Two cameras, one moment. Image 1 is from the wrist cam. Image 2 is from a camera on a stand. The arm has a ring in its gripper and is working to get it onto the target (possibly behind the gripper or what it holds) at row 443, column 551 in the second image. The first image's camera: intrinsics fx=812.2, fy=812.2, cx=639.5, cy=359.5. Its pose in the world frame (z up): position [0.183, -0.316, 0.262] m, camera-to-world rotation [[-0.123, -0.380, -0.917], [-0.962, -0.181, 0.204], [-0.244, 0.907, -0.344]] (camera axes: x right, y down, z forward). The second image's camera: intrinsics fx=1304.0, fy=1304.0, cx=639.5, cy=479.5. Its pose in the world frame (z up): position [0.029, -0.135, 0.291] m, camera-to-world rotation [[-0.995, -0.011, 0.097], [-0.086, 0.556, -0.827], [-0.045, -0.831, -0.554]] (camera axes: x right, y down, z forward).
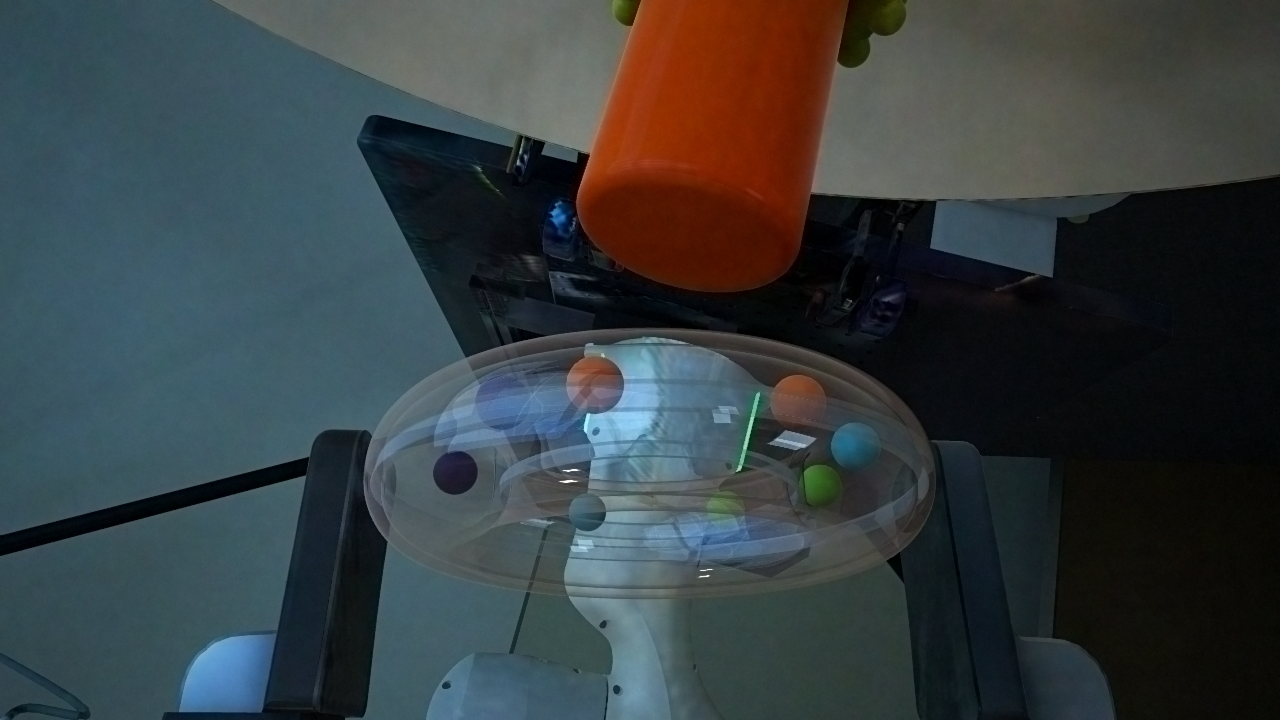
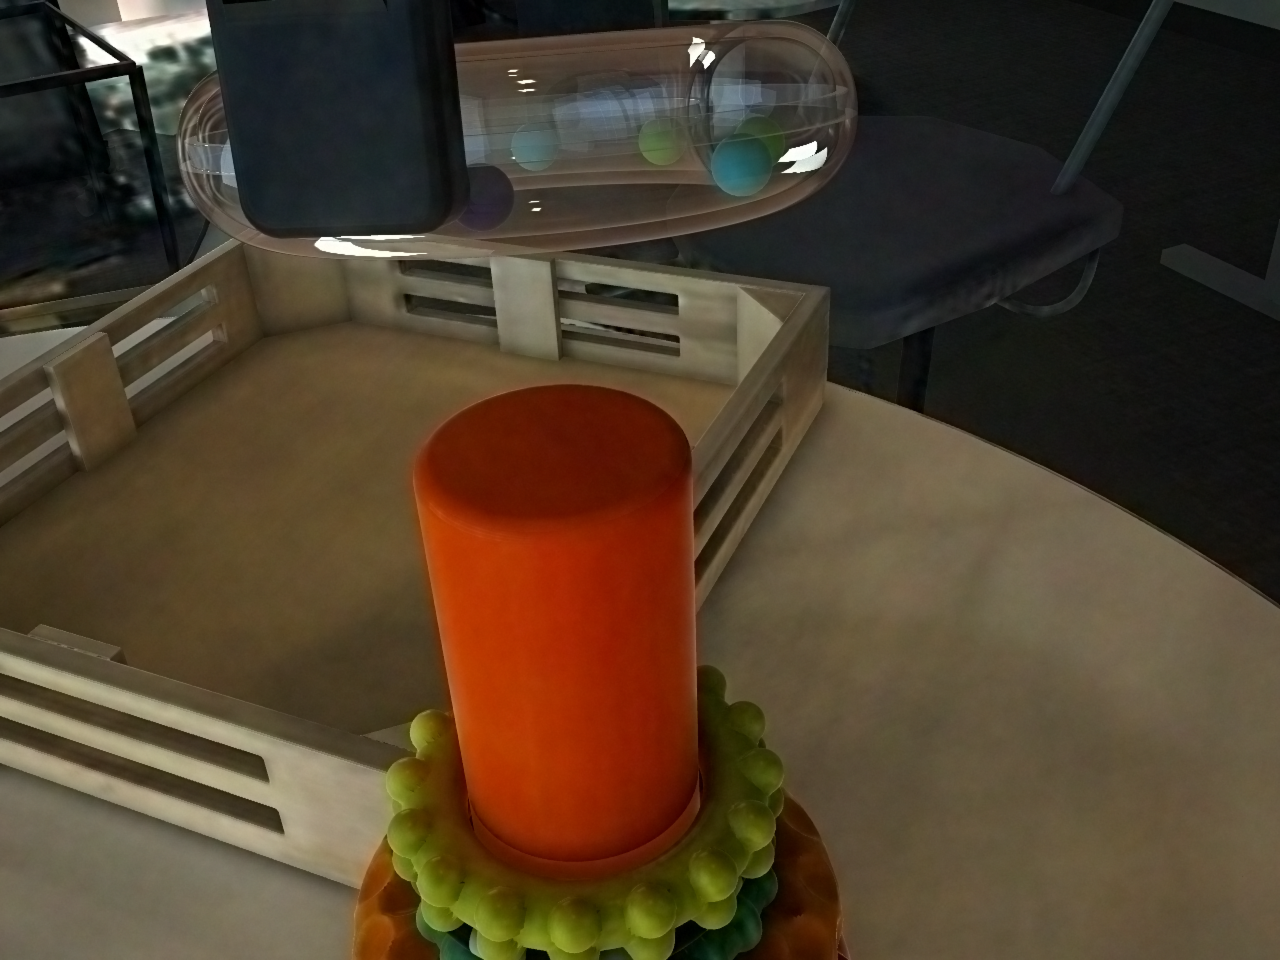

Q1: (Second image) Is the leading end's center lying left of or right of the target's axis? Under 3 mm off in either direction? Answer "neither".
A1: neither
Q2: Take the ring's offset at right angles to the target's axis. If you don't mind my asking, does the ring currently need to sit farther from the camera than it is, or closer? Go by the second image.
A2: closer
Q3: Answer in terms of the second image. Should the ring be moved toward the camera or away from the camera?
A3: toward the camera
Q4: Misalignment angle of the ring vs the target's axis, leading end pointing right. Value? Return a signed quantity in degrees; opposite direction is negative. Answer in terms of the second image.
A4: 0
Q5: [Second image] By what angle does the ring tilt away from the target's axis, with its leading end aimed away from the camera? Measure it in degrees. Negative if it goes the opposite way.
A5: -15
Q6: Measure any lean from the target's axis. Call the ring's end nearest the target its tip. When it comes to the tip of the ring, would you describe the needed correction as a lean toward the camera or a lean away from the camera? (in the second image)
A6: Away
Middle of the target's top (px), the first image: (681, 245)
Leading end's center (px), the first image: (648, 426)
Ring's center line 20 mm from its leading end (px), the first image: (649, 552)
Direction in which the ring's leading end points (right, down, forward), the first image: [0.00, -0.90, 0.43]
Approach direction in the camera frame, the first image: [0.24, -0.91, 0.34]
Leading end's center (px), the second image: (531, 215)
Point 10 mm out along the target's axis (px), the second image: (545, 382)
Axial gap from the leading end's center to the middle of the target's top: 33.5 mm
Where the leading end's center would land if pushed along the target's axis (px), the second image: (552, 434)
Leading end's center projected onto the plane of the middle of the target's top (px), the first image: (694, 246)
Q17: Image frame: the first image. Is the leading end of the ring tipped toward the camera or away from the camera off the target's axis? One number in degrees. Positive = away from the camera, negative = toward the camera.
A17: 6
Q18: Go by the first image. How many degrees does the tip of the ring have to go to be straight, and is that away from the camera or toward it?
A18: 6°, toward the camera
